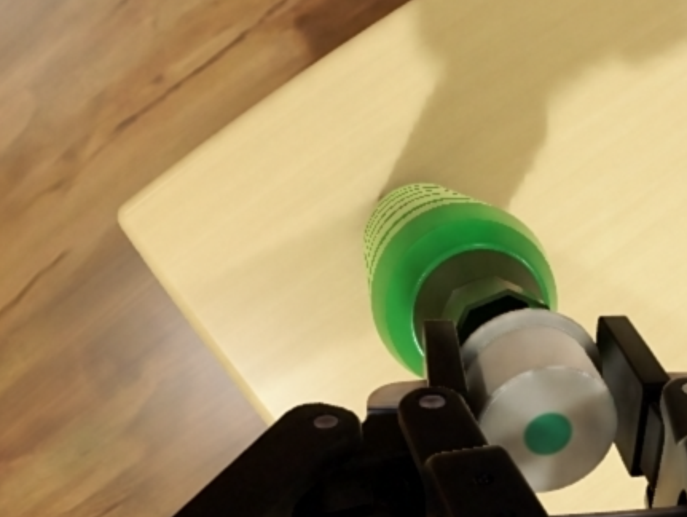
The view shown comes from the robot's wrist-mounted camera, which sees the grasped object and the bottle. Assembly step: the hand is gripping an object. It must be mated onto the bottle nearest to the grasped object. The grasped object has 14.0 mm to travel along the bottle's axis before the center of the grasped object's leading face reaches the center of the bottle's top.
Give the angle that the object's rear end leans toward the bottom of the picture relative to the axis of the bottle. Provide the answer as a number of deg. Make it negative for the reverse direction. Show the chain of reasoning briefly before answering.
Leading end at x=525, y=380
20 mm back along its center line: x=545, y=425
If it were straight, that would be at x=549, y=411
The difference has a component of 14.8 px toward the bottom of the picture
At about 4.56 px/mm, that's 14.8 / 4.56 = 3.2 mm
Its rear end leans asin(3.2 / 20) = 9° that way, so its leading end points toward the top of the picture
So: 9
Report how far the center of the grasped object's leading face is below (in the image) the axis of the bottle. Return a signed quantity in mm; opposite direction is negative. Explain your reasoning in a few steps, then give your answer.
Leading end at x=525, y=380, bottle at x=505, y=347
Gap along the axis ≈ 14.0 mm
Pushed straight on, it lands at x=512, y=363
Its miss has a component of 16.1 px toward the bottom of the picture
Scale that way ≈ 3.9 px/mm
Offset = 16.1 / 3.9 = 4.1 mm
So: 4.1
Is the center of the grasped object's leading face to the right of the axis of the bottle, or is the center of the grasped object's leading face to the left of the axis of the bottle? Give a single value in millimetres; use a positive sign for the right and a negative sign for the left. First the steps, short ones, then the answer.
Leading end at x=525, y=380, bottle at x=505, y=347
Gap along the axis ≈ 14.0 mm
Pushed straight on, it lands at x=512, y=363
Its miss has a component of 7.5 px to the right
Scale that way ≈ 3.95 px/mm
Offset = 7.5 / 3.95 = 1.9 mm
So: 1.9
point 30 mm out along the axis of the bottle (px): x=536, y=386
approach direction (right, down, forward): [-0.10, -0.18, 0.98]
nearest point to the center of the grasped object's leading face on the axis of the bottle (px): x=518, y=363
